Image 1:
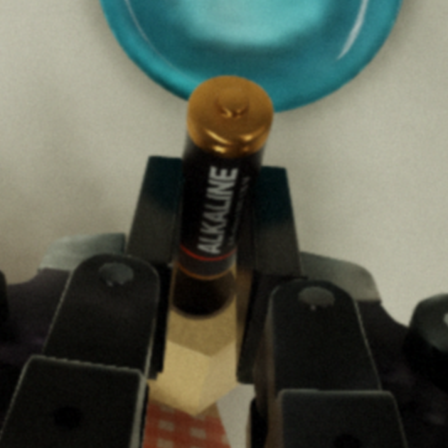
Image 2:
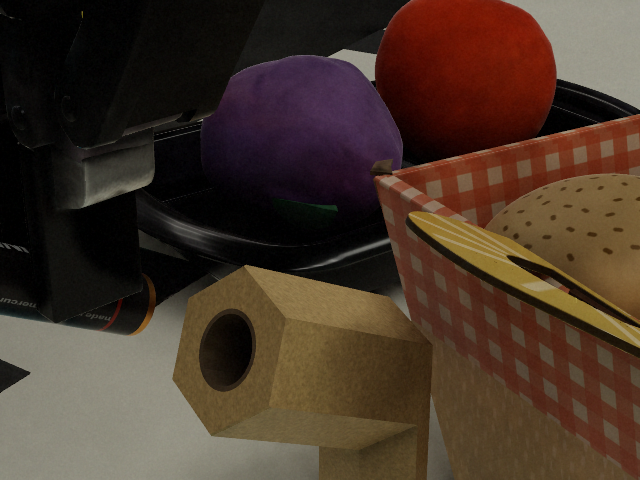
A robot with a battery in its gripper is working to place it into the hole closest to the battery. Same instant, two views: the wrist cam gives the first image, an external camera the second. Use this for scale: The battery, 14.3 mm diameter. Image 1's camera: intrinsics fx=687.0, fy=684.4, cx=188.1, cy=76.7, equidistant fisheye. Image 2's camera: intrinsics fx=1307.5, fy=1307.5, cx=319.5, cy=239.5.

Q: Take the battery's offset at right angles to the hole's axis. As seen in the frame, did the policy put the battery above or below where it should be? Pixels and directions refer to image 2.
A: Above
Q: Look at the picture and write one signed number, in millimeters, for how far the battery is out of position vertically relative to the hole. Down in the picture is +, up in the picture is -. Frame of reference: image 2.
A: -6.7 mm
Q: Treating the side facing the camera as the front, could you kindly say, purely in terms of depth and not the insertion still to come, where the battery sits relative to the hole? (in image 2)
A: In front of it
